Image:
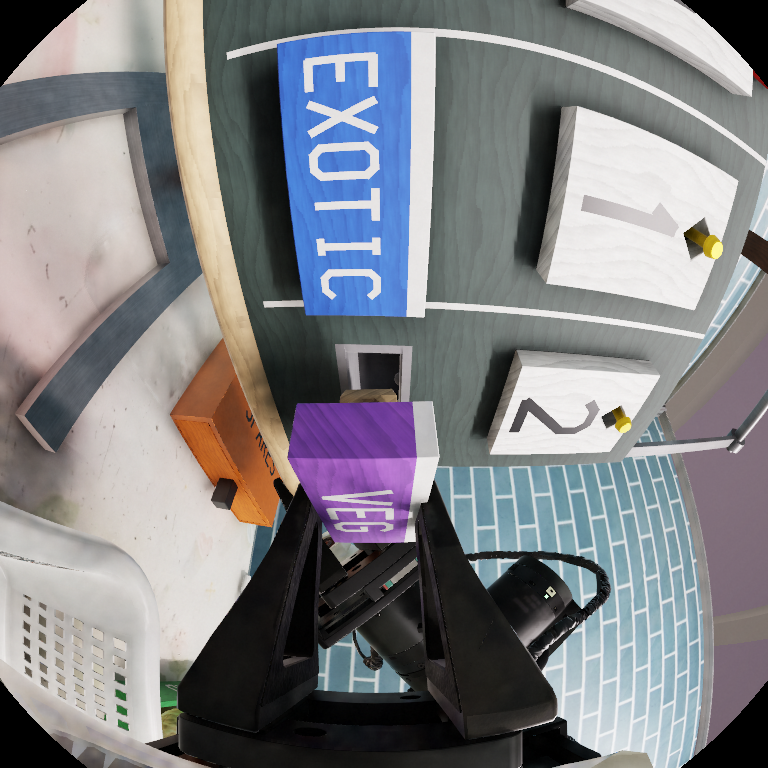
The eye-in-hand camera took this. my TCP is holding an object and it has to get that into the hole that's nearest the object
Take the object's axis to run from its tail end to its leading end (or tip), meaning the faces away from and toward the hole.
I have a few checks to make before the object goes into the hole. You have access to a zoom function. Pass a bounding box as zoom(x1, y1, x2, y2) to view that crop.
zoom(260, 280, 520, 540)
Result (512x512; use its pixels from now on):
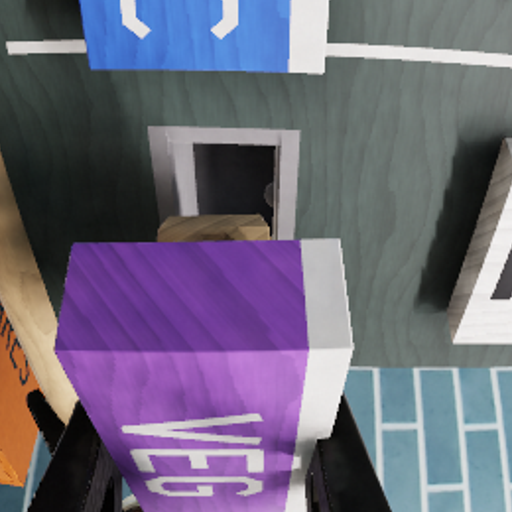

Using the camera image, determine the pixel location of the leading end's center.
(219, 278)

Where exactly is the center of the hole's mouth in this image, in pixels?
(226, 224)

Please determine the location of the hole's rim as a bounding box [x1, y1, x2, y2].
[169, 143, 278, 291]

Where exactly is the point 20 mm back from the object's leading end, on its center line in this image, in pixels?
(218, 374)

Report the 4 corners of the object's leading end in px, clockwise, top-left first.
(165, 213), (263, 211), (262, 329), (185, 330)

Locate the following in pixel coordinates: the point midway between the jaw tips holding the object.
(215, 406)

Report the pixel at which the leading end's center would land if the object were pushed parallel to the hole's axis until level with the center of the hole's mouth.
(226, 218)

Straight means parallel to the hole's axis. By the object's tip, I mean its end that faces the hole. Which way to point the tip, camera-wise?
Away from the camera.

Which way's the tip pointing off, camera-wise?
Toward the camera.

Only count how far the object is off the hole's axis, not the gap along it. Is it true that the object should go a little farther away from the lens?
Yes

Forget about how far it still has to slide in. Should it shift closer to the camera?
No

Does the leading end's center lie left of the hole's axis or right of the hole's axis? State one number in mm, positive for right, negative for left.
-0.2

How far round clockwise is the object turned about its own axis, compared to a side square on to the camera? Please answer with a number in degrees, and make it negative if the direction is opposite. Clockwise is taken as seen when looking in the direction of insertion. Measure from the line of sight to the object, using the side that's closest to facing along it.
-3

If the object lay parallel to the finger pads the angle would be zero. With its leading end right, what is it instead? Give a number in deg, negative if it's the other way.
0

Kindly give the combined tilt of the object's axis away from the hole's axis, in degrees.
7
